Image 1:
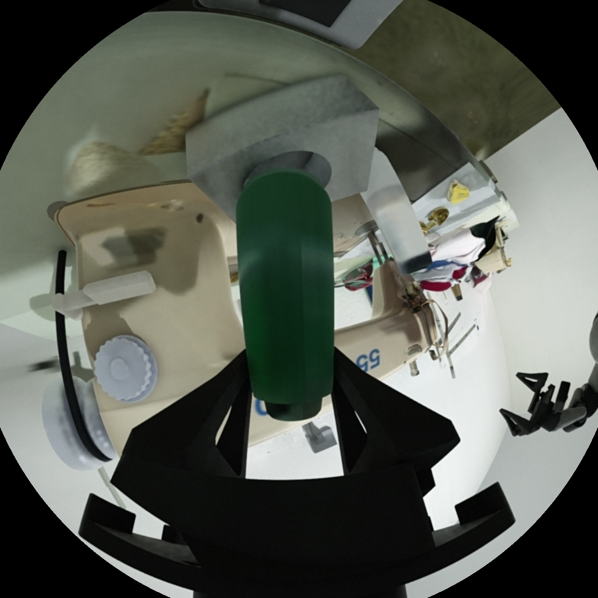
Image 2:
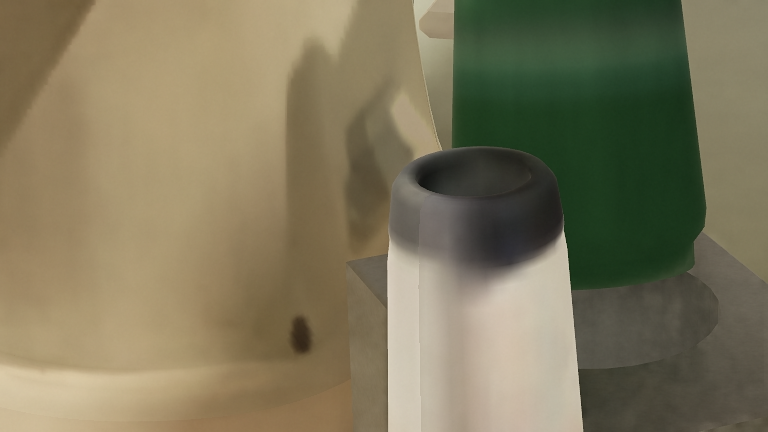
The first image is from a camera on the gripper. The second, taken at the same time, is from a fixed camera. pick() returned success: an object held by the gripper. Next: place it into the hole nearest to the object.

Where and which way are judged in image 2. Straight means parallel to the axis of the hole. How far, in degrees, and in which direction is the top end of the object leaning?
3° to the left
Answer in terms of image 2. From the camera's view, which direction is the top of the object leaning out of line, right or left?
Left
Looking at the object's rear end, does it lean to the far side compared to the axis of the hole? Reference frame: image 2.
yes
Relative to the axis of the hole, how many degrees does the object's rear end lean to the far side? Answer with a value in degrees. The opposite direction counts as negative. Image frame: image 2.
15
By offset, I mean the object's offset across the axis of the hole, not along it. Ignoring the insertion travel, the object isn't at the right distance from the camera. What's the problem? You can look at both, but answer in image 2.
It's too far from the camera.
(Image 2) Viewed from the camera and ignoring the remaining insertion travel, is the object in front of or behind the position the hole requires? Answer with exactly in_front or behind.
behind
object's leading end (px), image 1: (283, 195)
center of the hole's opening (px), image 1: (288, 184)
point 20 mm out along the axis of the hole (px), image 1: (298, 209)
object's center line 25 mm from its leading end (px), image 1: (284, 231)
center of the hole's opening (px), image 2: (587, 307)
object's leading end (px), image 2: (580, 268)
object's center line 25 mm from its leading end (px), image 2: (574, 152)
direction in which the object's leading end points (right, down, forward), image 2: [0.06, 0.99, 0.16]
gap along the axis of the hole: 6.9 mm
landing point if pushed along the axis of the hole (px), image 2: (580, 296)
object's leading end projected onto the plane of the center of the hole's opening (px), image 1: (280, 187)
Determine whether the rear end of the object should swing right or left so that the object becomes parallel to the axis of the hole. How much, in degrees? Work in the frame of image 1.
14 deg right
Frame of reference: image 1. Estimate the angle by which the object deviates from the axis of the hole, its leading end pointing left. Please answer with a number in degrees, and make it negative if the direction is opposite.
-14
